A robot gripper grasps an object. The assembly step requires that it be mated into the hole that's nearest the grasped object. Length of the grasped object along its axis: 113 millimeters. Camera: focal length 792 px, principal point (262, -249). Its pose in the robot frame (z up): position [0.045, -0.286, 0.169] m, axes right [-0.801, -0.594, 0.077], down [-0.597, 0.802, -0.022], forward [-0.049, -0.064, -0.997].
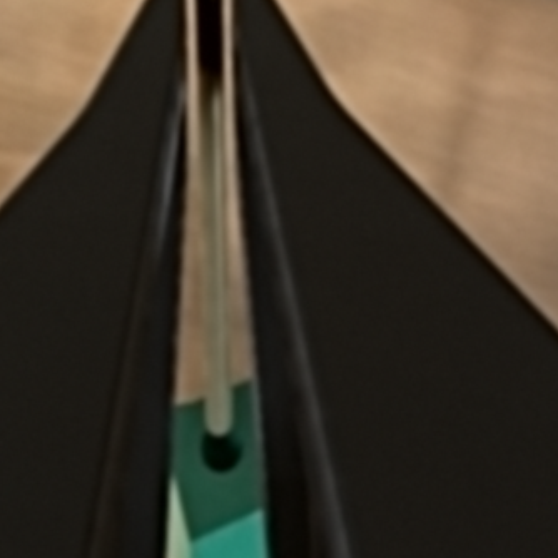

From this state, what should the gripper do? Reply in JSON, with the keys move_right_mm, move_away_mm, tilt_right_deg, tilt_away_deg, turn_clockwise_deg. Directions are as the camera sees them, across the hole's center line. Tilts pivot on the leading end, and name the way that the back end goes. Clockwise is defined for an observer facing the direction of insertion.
{"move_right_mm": 0.4, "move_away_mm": 1.7, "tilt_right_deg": 0, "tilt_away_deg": -2, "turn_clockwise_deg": 0}
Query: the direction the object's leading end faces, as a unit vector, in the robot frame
[-0.60, 0.76, -0.25]
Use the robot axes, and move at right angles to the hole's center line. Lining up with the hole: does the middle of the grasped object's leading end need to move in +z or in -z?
-z
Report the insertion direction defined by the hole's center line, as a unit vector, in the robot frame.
[-0.59, 0.75, -0.30]
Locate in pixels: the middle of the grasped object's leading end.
(219, 423)
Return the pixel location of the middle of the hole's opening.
(222, 446)
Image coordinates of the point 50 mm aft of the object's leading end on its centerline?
(212, 142)
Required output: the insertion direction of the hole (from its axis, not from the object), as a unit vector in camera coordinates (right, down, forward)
[0.00, 0.96, 0.28]
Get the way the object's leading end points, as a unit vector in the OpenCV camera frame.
[0.01, 0.97, 0.23]
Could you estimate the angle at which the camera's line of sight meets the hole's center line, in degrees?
33°
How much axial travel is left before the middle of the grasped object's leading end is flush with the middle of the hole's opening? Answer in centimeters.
0.77 cm
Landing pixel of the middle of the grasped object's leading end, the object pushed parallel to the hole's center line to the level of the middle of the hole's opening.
(219, 459)
